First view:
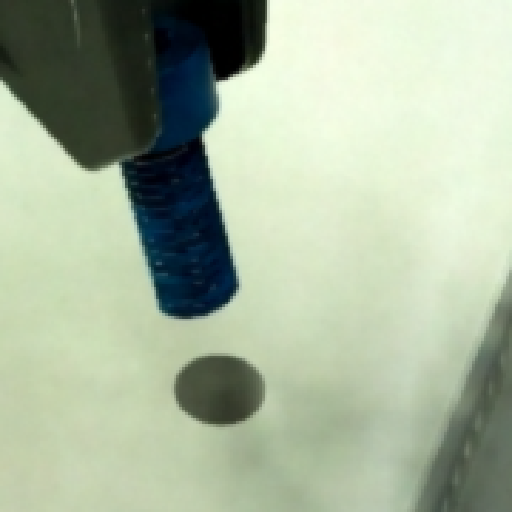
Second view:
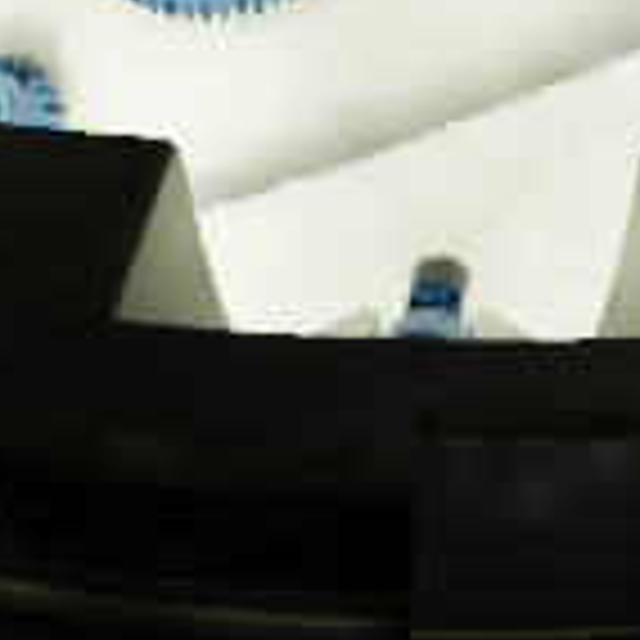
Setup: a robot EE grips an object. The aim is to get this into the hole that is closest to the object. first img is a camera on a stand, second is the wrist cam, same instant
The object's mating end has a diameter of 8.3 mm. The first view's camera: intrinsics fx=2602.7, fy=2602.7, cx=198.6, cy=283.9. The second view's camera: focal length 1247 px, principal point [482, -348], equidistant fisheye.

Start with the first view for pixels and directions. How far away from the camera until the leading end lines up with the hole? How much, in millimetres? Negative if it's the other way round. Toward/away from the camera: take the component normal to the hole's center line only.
-3
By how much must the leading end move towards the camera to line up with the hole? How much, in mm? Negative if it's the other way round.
3
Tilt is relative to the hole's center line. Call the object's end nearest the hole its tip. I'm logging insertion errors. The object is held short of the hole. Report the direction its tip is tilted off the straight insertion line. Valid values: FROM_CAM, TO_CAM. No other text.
TO_CAM
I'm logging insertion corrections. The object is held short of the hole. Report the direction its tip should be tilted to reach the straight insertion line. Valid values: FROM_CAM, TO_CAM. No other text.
FROM_CAM
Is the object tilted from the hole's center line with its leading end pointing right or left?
Right
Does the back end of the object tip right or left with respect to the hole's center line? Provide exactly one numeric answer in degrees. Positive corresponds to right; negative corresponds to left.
-13
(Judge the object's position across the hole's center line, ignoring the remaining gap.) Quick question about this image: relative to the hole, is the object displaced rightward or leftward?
It's displaced leftward.
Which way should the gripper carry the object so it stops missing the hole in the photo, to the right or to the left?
It should carry it to the right.
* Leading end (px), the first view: [199, 295]
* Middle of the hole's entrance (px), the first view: [220, 388]
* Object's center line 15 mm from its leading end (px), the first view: [167, 167]
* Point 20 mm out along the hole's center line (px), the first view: [224, 253]
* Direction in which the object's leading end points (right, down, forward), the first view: [0.20, 0.81, 0.55]
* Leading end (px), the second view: [435, 303]
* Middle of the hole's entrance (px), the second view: [439, 280]
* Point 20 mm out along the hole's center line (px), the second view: [438, 279]
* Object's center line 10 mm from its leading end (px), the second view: [431, 326]
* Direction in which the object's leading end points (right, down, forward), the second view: [0.01, 0.18, 0.98]
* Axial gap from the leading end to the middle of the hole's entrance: 11 mm
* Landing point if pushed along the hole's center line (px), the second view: [436, 302]
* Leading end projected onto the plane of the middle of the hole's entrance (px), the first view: [197, 367]
